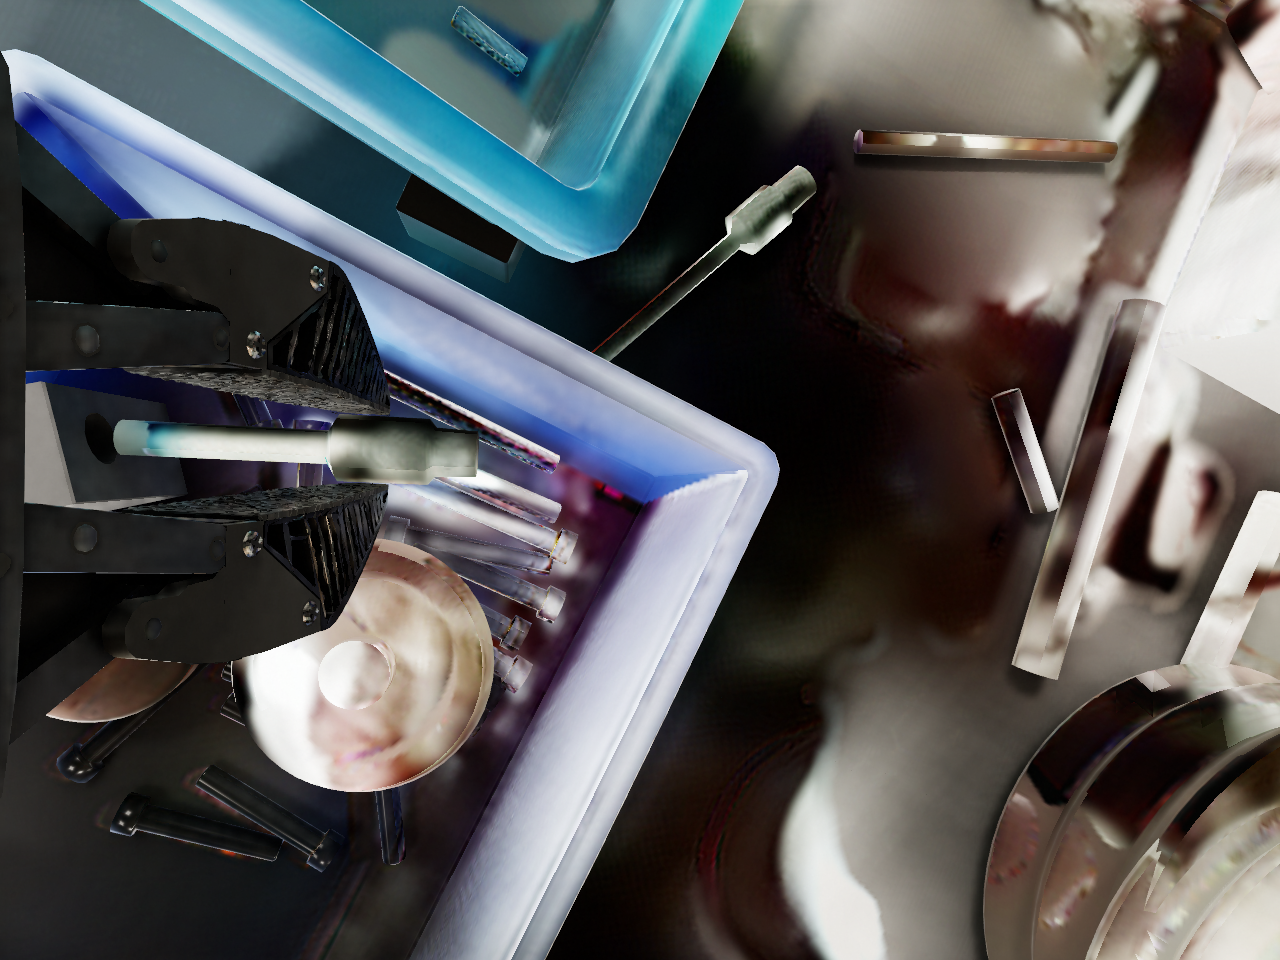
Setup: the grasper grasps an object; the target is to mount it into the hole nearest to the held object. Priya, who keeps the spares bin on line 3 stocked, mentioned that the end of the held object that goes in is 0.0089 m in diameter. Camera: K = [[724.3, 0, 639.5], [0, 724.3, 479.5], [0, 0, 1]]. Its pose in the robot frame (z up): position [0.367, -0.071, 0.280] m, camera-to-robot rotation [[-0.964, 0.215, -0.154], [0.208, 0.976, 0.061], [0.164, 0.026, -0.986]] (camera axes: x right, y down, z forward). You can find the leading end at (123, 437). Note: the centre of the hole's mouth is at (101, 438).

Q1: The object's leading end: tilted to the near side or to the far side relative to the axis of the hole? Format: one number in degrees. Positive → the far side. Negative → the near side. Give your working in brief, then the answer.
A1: If it were straight, the object would be seen about 65° from end-on
It's seen about 63° from end-on
Its rear end leans 65 - 63 = 2° to the near side, so its leading end points to the far side
So: 2

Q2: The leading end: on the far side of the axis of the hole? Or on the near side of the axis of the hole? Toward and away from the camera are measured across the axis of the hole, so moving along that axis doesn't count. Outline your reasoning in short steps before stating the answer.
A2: Leading end at (123, 437), hole at (101, 438)
Gap along the axis ≈ 3.9 mm
Pushed straight in, it lands at (106, 440)
Its miss has a component of 4.5 px to the far side
Scale that way ≈ 2.14 px/mm
Offset = 4.5 / 2.14 = 2.1 mm
So: Far side

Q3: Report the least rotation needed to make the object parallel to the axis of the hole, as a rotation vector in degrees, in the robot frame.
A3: [0, 0, 15]

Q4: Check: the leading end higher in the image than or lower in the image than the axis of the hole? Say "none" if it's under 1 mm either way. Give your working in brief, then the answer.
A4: Leading end at (123, 437), hole at (101, 438)
Gap along the axis ≈ 3.9 mm
Pushed straight in, it lands at (106, 440)
Its miss has a component of 3.0 px toward the bottom of the picture
Scale that way ≈ 4.09 px/mm
Offset = 3.0 / 4.09 = 0.7 mm
So: none

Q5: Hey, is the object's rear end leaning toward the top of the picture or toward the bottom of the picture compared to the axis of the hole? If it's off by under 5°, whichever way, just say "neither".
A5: Down

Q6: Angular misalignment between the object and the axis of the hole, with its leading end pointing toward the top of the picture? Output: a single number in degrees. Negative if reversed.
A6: 15

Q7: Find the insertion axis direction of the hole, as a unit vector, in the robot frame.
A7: [1.00, 0.00, 0.00]

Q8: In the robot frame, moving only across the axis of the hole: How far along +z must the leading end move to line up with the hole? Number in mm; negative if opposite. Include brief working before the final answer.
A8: Move toward the bottom of the picture ≈ -0.7 mm, along [0.00, 0.99, -0.13]
Move to the far side ≈ -2.1 mm, along [0.00, -0.13, -0.99]
z: -0.7 × -0.13 + -2.1 × -0.99 = 2.2 mm
So: 2.2

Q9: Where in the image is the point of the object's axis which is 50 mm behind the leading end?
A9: (330, 447)

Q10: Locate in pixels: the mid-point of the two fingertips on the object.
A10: (373, 449)

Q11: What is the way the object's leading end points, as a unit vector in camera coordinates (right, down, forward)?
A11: [-0.99, -0.04, -0.16]

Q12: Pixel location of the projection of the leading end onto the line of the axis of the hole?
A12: (117, 435)

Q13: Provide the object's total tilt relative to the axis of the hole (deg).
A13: 15°
